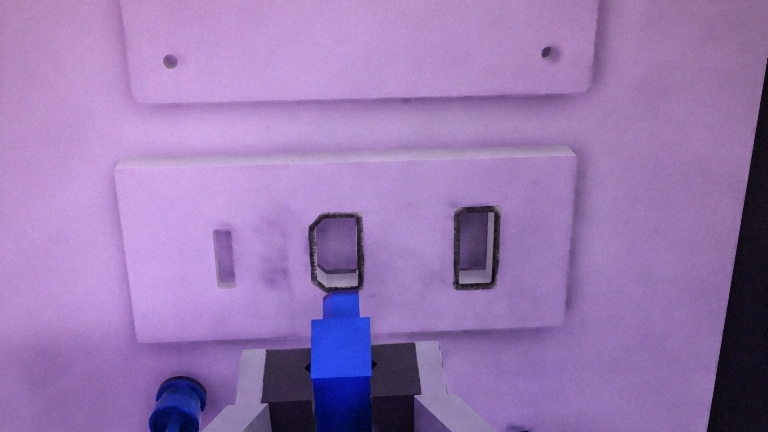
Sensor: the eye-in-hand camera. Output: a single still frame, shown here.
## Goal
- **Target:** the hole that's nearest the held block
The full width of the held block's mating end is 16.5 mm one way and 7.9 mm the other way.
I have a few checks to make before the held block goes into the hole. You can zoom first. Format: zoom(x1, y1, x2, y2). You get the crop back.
zoom(180, 102, 510, 432)
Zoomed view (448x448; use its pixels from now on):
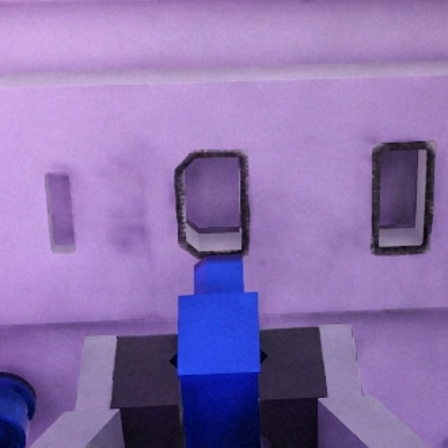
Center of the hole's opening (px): (212, 205)
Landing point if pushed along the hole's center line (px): (216, 206)
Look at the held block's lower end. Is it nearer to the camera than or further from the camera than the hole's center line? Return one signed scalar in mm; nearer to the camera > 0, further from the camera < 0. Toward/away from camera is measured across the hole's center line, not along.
-0.2
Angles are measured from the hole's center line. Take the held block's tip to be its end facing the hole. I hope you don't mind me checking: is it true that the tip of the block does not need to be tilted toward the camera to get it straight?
Yes
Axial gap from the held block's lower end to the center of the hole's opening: 33.0 mm
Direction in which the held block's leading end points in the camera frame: [-0.05, -0.65, 0.76]
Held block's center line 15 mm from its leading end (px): (221, 360)
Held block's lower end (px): (219, 289)
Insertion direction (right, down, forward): [-0.07, -0.37, 0.93]
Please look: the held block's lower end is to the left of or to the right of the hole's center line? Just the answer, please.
Right
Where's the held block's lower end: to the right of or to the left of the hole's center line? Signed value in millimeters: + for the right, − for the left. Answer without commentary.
0.7
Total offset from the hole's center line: 0.7 mm
